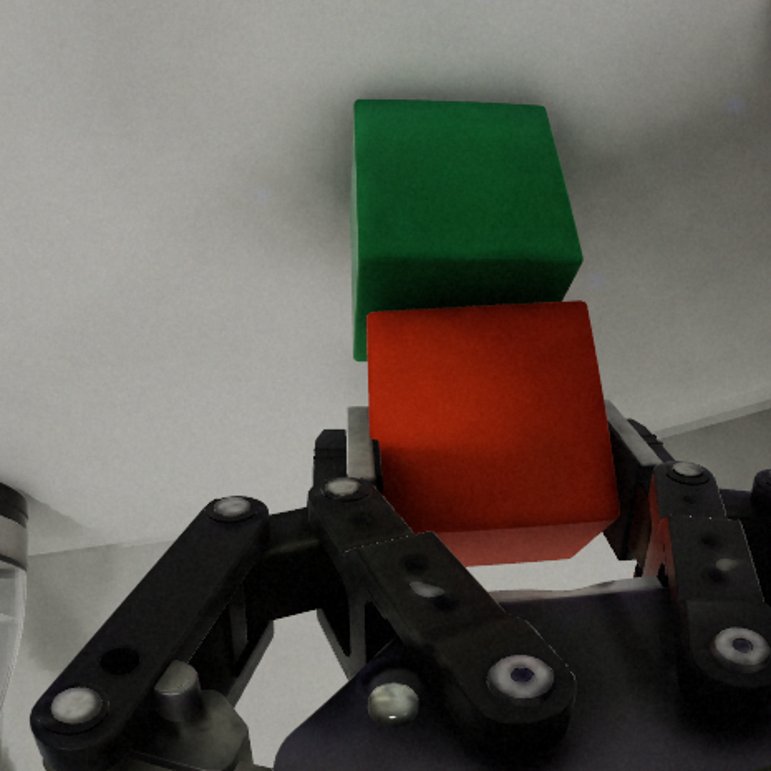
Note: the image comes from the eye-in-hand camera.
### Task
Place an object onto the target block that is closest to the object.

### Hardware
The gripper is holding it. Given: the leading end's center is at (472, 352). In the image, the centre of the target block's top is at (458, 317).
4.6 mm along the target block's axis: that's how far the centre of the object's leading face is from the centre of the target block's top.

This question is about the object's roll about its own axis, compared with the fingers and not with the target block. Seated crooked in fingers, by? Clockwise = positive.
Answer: -4.7°
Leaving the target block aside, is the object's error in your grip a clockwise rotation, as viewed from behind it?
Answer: No
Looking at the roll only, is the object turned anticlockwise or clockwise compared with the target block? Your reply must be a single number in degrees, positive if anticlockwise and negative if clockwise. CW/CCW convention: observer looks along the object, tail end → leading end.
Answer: 6.8
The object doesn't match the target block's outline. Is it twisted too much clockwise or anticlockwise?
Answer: anticlockwise
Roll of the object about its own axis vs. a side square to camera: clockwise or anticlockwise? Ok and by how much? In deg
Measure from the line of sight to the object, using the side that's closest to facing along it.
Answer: Clockwise, 5.7 degrees
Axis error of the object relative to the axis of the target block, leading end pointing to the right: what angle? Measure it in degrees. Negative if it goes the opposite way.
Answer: 0.4
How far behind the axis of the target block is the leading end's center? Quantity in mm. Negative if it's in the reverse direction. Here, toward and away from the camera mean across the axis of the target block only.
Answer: 10.3
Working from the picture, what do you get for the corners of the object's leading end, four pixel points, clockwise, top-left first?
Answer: (365, 309), (587, 297), (553, 385), (379, 395)
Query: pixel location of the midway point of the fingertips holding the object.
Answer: (476, 438)
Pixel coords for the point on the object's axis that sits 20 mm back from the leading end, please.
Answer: (479, 428)
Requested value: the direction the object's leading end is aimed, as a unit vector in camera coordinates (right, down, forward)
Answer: [-0.01, -0.89, 0.45]
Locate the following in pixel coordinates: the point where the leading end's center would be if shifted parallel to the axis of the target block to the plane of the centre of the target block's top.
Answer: (470, 336)
